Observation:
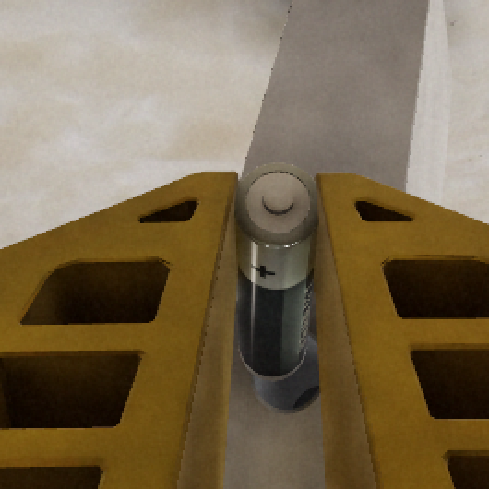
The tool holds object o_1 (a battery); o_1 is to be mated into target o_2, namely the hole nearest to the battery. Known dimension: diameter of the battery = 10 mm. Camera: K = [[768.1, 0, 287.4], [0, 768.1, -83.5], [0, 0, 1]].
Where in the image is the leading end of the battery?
[272, 345]

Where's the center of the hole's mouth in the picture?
[288, 368]

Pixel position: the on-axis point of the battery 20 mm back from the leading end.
[274, 288]

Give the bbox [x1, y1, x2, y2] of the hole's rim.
[253, 329, 323, 409]

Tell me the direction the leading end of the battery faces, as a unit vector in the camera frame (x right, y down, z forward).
[-0.03, 0.75, 0.67]

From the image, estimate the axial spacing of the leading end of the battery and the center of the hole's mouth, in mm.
3.7

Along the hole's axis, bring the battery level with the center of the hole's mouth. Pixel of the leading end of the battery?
[278, 354]

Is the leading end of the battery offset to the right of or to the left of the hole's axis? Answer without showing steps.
Left

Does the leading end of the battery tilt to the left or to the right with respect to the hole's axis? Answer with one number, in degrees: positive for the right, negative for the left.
-14

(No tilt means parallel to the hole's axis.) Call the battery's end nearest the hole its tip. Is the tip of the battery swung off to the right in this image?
No.

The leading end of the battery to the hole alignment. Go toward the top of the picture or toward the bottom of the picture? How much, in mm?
2.0 mm down
